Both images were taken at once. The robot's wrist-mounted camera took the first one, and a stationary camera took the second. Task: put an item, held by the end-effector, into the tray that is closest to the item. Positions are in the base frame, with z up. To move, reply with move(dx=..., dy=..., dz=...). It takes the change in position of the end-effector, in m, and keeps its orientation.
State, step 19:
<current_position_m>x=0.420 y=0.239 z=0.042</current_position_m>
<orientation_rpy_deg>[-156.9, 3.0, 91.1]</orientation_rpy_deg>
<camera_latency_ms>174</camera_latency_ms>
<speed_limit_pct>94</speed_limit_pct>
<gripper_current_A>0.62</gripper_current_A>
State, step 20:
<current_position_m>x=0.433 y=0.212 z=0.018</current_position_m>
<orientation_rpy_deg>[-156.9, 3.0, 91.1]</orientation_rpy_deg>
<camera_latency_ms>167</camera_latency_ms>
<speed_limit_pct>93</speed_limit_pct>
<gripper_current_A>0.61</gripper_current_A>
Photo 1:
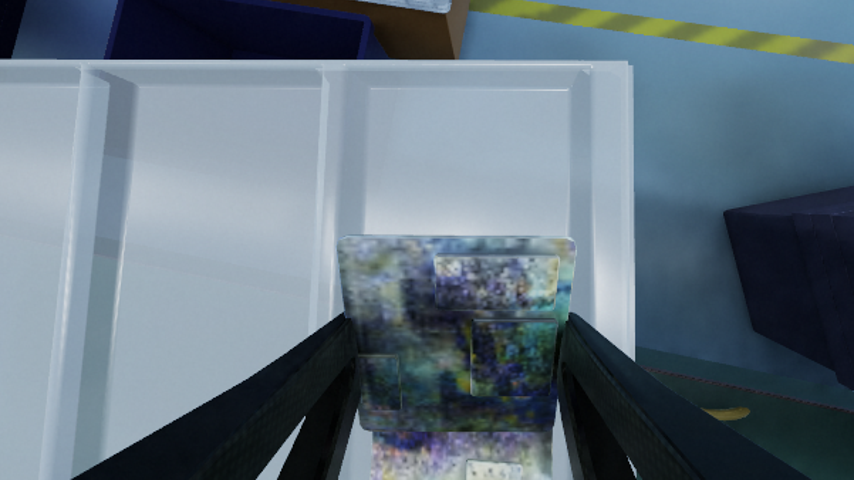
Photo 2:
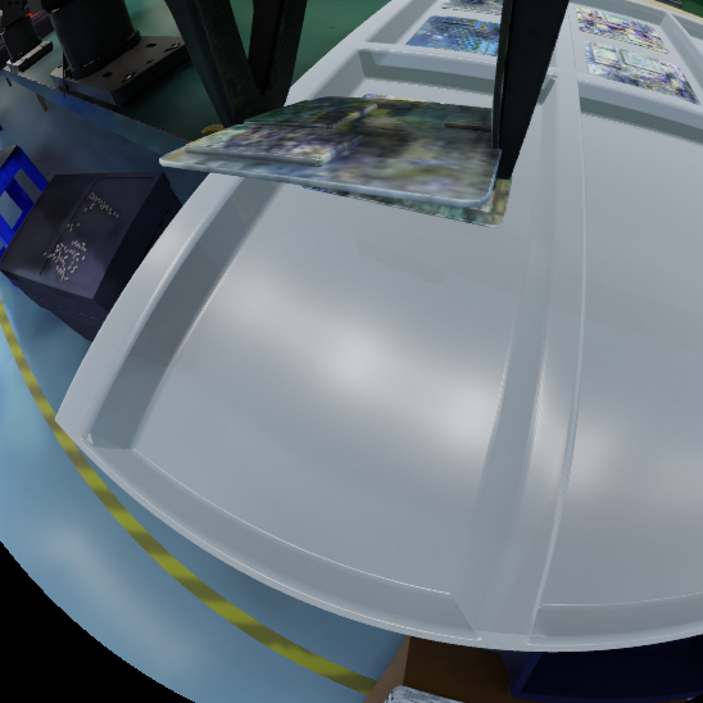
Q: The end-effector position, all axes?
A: x=0.433 y=0.212 z=0.018
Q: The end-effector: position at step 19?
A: x=0.420 y=0.239 z=0.042
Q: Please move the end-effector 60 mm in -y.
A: move(dx=0.000, dy=-0.060, dz=0.000)
